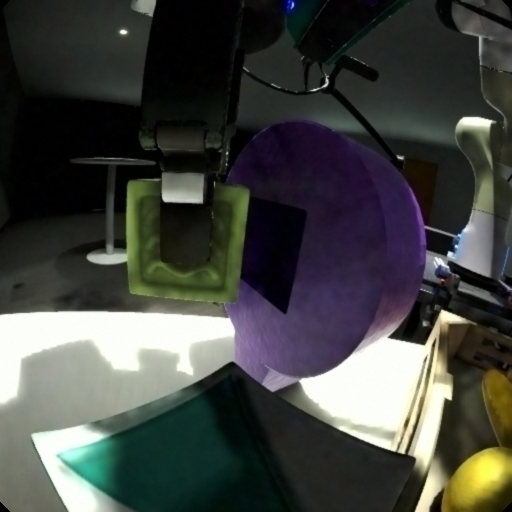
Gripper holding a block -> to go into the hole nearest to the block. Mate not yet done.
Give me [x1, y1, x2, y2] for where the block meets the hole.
[70, 120, 340, 390]
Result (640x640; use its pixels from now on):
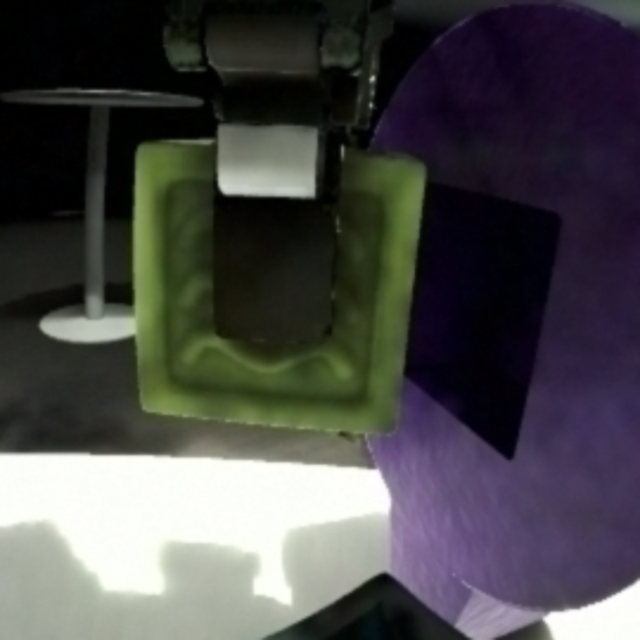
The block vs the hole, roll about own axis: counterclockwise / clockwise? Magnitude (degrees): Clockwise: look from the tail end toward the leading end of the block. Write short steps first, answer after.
Across its leading end, its midline runs from [393, 384] to [418, 157]
Matched to the hole, that would run from [393, 384] to [418, 157]
So it's rolled about 0°
Answer: 0°
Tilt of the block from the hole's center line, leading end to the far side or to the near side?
Near side
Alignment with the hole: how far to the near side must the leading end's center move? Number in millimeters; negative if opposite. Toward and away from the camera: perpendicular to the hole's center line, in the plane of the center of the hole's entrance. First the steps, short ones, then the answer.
Leading end at [404, 275], hole at [464, 307]
Gap along the axis ≈ 14.8 mm
Pushed straight in, it lands at [458, 276]
Its miss has a component of 5.3 px to the far side
Scale that way ≈ 2.36 px/mm
Offset = 5.3 / 2.36 = 2.2 mm
Answer: 2.2
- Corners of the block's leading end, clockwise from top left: [411, 154], [428, 161], [397, 438], [390, 345]
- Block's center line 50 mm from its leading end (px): [191, 258]
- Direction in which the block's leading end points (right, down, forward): [0.99, 0.08, 0.14]
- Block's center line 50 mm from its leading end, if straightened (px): [181, 277]
